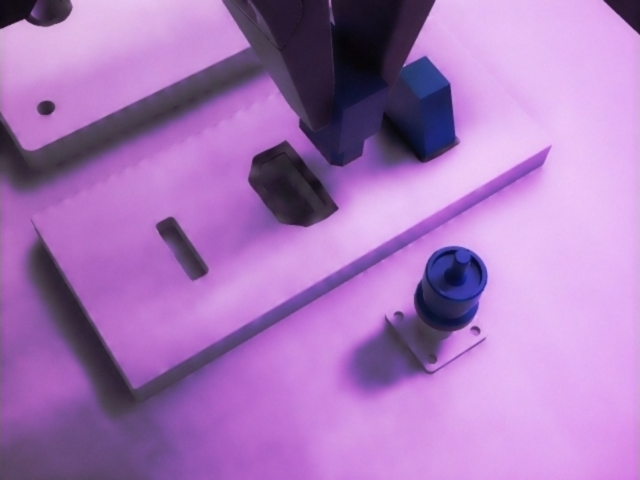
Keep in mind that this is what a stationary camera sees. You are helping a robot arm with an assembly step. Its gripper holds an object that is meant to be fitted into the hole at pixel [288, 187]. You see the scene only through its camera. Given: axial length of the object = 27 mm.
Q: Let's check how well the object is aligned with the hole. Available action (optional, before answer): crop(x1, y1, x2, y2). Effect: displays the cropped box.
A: crop(220, 10, 480, 270)
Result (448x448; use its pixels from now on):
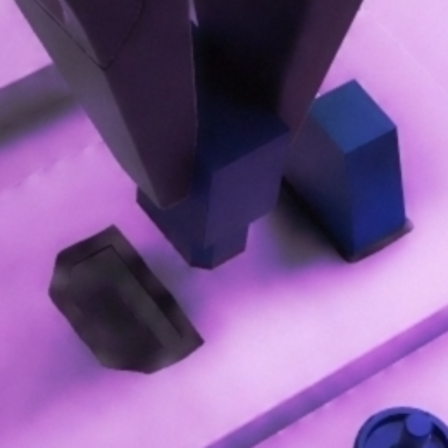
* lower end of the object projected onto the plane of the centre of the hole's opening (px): (183, 253)
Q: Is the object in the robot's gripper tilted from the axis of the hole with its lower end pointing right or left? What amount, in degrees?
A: left, 1°
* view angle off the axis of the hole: 32°
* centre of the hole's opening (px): (117, 305)
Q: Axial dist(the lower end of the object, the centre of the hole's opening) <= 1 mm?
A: no
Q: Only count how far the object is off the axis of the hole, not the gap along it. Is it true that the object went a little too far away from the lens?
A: Yes
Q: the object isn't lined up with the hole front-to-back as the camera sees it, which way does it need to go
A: forward, toward the camera
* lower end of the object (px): (186, 220)
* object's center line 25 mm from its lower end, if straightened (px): (195, 100)
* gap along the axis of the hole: 7.9 mm
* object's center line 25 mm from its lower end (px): (198, 101)
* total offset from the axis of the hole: 12.5 mm
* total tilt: 1°
